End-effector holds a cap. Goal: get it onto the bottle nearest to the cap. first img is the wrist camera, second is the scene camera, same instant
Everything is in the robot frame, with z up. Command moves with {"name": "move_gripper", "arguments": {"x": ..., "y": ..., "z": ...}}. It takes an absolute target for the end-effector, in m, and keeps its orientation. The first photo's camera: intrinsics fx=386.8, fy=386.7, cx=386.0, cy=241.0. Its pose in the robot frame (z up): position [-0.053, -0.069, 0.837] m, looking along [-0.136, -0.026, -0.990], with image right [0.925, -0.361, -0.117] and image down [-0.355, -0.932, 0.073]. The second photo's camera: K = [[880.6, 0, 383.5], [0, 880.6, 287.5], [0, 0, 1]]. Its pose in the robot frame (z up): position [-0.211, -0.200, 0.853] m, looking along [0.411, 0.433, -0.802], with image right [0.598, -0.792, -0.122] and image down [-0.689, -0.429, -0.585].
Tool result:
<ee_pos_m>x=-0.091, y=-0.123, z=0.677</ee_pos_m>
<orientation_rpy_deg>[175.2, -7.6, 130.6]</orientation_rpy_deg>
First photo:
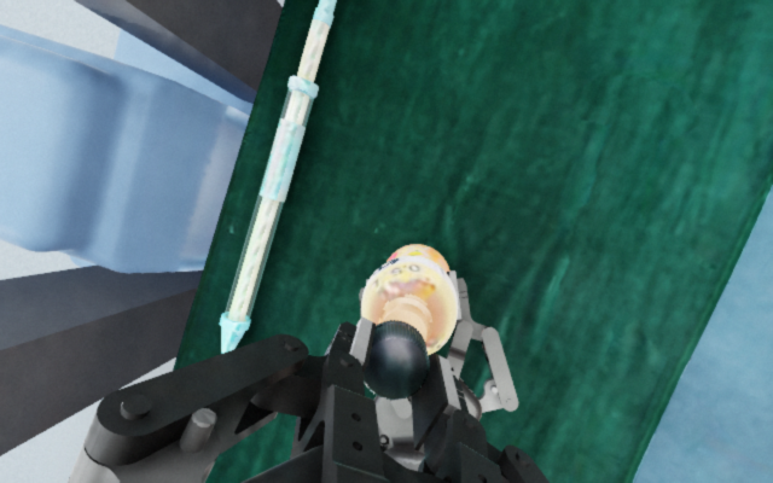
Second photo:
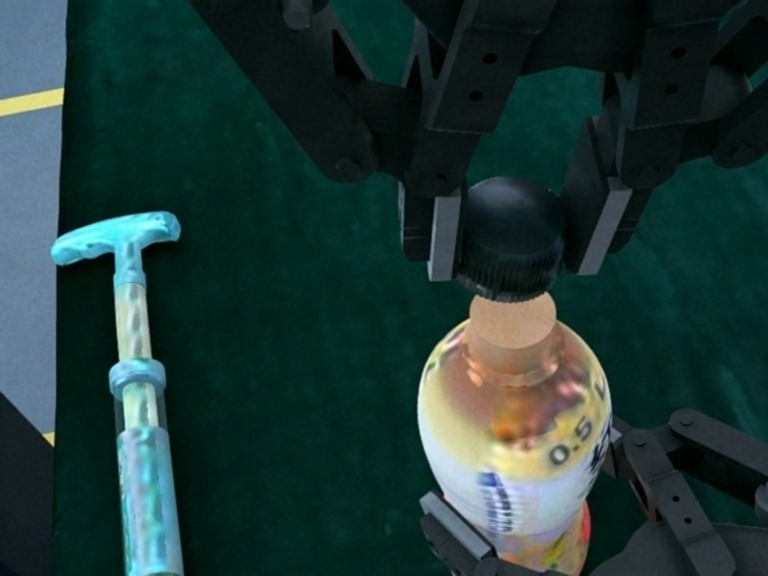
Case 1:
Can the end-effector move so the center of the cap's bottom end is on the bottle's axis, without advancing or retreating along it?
{"name": "move_gripper", "arguments": {"x": -0.089, "y": -0.124, "z": 0.677}}
